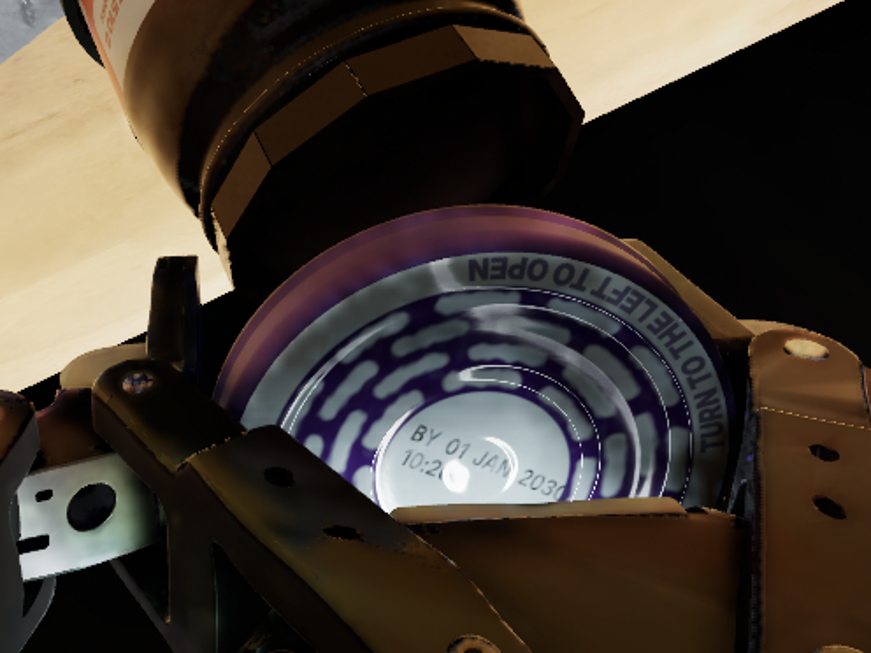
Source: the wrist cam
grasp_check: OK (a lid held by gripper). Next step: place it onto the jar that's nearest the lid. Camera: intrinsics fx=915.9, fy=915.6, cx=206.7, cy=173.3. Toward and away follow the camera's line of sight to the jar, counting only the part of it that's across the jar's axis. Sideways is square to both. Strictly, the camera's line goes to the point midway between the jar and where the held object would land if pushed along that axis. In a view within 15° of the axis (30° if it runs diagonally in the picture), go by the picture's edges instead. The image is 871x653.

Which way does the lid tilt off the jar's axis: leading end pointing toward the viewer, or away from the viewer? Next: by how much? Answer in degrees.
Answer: Away, 35 degrees
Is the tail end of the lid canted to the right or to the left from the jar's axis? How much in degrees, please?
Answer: Left, 1 degree
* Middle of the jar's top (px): (408, 207)
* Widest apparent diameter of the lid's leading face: 510 px
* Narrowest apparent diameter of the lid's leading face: 418 px
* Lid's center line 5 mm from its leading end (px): (468, 460)
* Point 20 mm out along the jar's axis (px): (472, 312)
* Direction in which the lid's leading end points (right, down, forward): [-0.03, -0.33, 0.94]
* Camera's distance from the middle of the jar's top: 14.6 cm
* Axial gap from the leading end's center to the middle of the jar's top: 34.7 mm
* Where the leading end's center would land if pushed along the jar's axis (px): (348, 236)
